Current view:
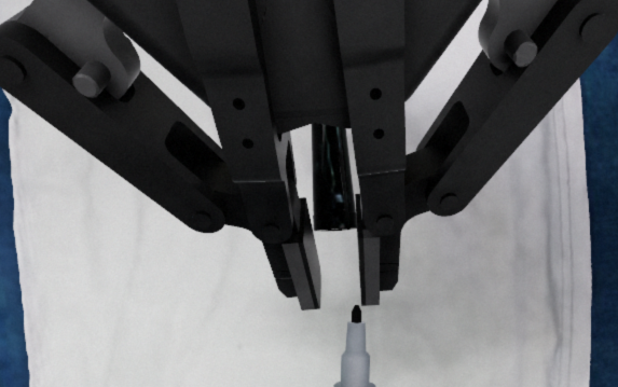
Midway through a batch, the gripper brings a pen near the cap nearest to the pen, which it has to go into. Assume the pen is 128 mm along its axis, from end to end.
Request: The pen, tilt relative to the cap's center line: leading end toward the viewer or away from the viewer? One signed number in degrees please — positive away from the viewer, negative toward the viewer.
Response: +1
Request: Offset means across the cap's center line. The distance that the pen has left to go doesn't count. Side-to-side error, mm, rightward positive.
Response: 6.0 mm
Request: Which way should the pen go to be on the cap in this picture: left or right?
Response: left
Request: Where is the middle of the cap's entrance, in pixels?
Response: (335, 229)
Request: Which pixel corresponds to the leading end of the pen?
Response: (356, 305)
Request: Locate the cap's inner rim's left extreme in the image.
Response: (320, 230)
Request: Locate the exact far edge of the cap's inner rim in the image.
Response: (336, 230)
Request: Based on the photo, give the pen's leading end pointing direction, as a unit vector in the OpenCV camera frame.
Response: [0.02, -1.00, -0.06]
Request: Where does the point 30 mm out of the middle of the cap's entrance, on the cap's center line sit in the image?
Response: (341, 308)
